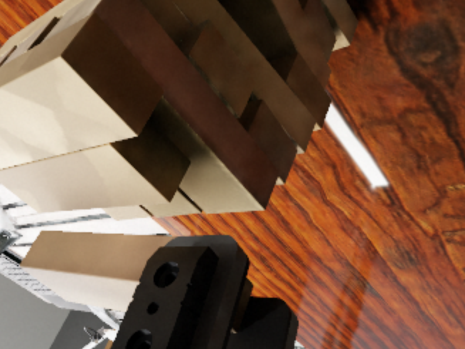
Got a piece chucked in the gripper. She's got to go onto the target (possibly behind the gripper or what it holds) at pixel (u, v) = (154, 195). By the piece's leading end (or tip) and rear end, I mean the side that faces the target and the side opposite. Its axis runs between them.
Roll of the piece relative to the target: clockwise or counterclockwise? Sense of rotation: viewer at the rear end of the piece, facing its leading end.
Clockwise
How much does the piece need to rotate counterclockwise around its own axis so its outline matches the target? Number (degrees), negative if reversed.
5
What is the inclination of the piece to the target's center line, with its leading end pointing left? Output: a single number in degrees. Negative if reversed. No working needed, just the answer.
1
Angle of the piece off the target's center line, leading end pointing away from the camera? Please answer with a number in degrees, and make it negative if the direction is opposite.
1
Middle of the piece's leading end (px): (136, 254)
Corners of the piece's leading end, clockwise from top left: (40, 229), (213, 237), (254, 285), (85, 265)
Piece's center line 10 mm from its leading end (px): (123, 282)
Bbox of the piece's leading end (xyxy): [40, 229, 254, 285]
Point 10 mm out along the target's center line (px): (141, 219)
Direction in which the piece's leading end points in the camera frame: [0.37, -0.79, 0.49]
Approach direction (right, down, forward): [0.39, -0.79, 0.47]
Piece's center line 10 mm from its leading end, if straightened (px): (122, 282)
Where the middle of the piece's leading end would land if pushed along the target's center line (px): (166, 197)
